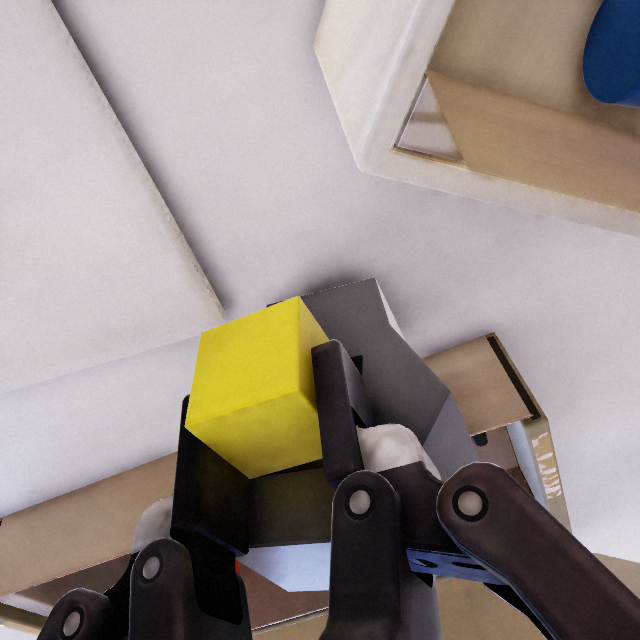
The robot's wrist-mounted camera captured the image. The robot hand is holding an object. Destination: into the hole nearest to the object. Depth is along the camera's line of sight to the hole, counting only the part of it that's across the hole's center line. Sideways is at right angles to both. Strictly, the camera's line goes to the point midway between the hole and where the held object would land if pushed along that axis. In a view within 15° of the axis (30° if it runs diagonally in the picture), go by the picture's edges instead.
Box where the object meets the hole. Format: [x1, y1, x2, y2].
[180, 340, 430, 590]
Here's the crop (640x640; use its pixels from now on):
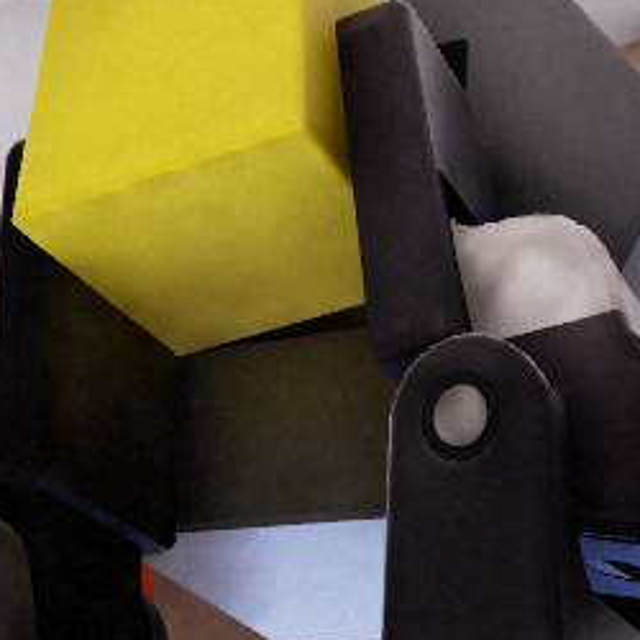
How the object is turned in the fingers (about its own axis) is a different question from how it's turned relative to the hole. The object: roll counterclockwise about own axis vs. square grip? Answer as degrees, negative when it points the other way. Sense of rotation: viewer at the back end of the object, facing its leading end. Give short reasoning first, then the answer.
Across its leading end, its midline runs from [184, 233] to [428, 162]
Square in the fingers, that would run from [184, 242] to [427, 153]
So it's rolled about 5° clockwise
Final answer: -5
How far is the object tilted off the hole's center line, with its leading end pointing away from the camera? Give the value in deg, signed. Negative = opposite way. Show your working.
If it were straight, the object would be seen about 41° from end-on
It's seen about 42° from end-on
Its back end leans 42 - 41 = 1° away from the camera, so its leading end points toward the camera
Final answer: -1
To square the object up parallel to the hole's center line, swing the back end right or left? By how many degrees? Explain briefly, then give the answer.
Leading end at [302, 198]
20 mm back along its center line: [212, 97]
If it were straight, that would be at [216, 97]
The difference has a component of 2.6 px left
At about 10.27 px/mm, that's 2.6 / 10.27 = 0.3 mm
Its back end leans asin(0.3 / 20) = 1° that way, so its leading end points right
Final answer: right, 1 degree
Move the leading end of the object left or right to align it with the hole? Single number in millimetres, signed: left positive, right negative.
-2.1
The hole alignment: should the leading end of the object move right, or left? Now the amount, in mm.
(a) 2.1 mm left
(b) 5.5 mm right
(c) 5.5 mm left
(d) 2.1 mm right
d
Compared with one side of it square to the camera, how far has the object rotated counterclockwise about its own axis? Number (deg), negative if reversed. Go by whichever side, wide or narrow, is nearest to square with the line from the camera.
-34
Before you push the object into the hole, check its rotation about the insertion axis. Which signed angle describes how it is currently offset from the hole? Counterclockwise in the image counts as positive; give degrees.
+7°
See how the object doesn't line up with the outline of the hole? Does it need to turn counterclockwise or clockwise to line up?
clockwise
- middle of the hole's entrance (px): [321, 190]
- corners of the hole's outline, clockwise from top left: [210, 90], [467, 38], [462, 317], [164, 355]
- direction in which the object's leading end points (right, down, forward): [0.42, 0.62, 0.66]
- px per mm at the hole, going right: 9.2
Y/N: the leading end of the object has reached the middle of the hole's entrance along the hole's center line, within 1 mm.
yes
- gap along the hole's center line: 1.0 mm
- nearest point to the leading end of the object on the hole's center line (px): [318, 186]
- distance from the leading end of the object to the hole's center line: 2.1 mm
